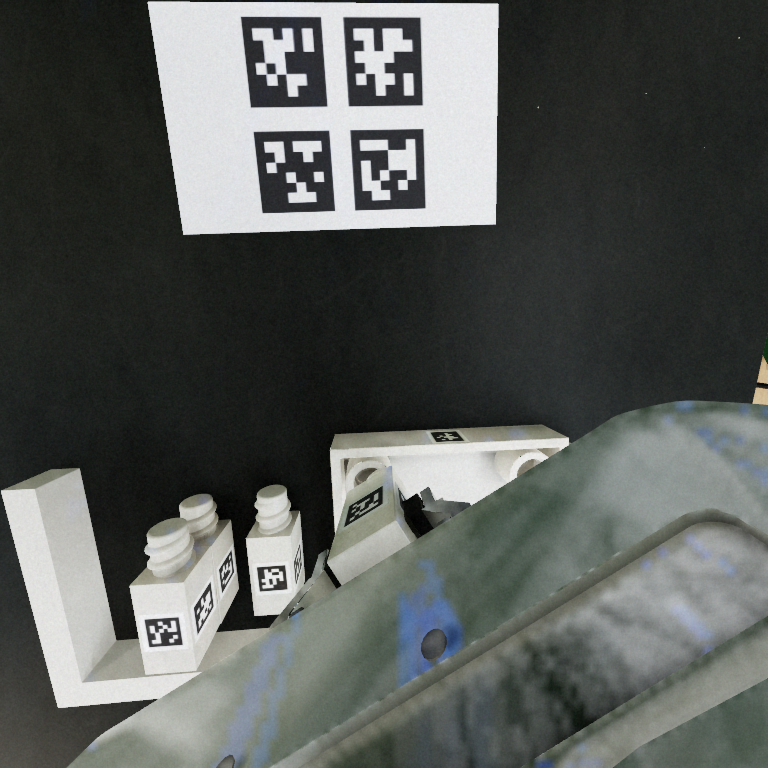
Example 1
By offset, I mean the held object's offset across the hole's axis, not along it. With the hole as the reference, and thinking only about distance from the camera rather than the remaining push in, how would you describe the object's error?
Closer to the camera than the target

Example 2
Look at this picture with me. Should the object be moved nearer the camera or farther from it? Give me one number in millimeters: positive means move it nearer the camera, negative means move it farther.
-1 mm

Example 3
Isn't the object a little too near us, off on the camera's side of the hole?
Yes

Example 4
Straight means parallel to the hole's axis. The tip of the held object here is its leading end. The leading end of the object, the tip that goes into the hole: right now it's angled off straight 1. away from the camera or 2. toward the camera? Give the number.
1

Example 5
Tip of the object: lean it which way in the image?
Left

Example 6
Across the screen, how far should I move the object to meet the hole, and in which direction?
8 mm to the left
